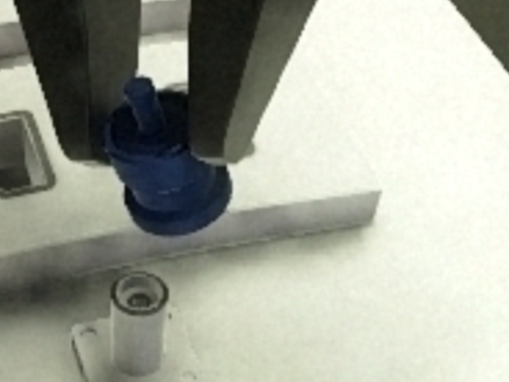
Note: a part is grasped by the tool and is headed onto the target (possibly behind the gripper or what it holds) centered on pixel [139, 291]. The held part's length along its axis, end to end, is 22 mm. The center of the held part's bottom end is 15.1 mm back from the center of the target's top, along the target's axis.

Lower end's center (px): (180, 197)
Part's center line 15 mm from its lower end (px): (152, 122)
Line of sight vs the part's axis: 43°
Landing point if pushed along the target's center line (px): (174, 270)
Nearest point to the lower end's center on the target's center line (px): (142, 218)
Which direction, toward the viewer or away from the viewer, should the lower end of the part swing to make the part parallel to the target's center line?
Toward
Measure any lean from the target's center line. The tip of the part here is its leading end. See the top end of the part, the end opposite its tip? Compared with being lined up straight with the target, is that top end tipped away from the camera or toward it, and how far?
Toward the camera, 6 degrees.
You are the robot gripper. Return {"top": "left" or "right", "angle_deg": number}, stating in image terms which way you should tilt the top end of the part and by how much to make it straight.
{"top": "right", "angle_deg": 16}
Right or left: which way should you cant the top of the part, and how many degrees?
Right, 16 degrees
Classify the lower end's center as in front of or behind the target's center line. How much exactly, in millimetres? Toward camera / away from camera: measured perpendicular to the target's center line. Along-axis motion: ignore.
4.4 mm behind
